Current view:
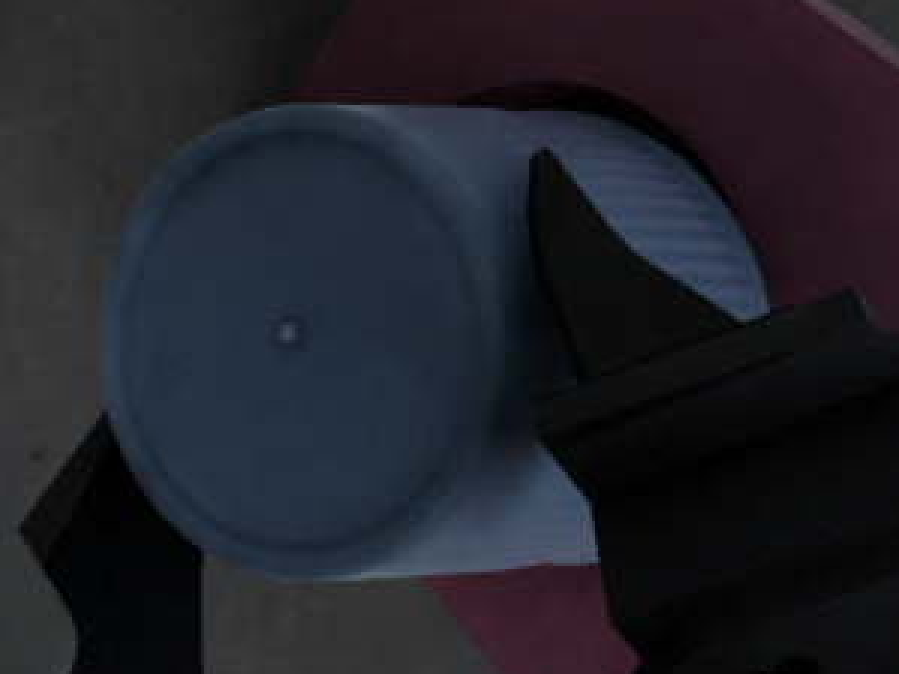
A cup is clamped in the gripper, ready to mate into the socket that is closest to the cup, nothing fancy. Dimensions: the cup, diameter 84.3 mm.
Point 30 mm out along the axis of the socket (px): (469, 308)
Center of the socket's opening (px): (540, 296)

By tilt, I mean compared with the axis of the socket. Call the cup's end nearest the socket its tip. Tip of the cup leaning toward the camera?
No

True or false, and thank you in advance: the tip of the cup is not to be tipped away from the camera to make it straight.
True
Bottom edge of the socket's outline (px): (590, 524)
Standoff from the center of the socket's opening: 7 mm

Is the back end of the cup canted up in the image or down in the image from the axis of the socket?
Up
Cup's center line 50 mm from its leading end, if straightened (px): (413, 355)
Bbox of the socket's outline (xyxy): [359, 82, 757, 524]
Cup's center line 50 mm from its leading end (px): (451, 330)

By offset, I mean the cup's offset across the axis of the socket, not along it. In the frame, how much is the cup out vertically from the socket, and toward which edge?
6 mm, toward the bottom edge

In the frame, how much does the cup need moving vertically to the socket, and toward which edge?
6 mm, toward the top edge

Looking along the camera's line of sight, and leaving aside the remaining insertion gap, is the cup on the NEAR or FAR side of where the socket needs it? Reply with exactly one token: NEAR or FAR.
NEAR
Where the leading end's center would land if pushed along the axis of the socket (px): (559, 324)
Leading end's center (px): (544, 328)
